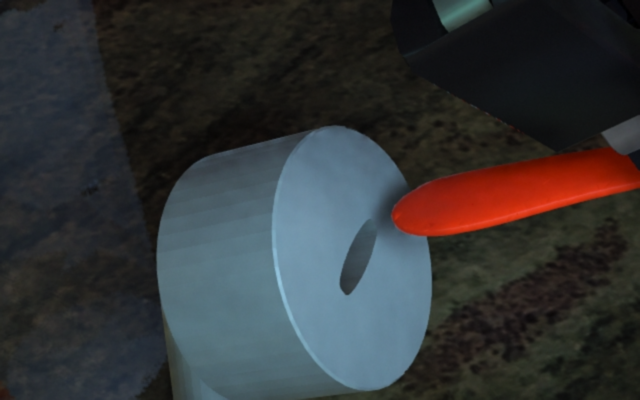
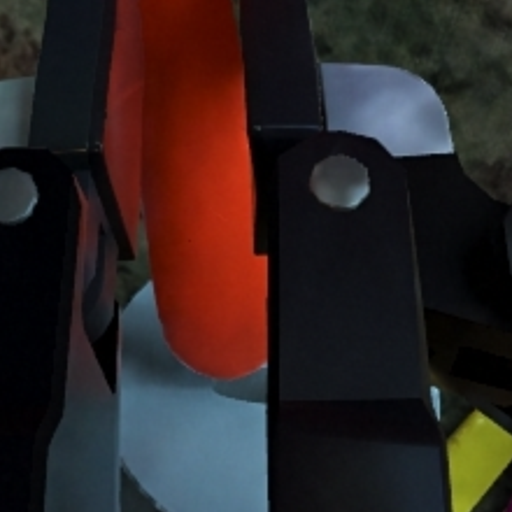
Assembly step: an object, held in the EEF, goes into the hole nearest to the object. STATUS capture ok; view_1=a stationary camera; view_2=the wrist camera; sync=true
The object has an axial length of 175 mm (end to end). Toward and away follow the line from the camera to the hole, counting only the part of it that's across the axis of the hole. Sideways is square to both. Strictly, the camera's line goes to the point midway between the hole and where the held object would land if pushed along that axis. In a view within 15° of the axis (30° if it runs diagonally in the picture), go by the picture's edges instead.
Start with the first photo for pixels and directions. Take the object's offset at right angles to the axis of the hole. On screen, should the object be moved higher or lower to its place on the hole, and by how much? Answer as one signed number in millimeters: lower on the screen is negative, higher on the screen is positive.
-8 mm
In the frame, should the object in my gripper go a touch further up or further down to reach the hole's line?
down
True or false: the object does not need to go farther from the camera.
True
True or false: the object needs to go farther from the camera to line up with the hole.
False
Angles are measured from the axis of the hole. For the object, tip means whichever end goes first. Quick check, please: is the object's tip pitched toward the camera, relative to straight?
Yes
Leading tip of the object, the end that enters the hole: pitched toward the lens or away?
Toward the lens
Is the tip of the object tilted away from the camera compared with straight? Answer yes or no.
no
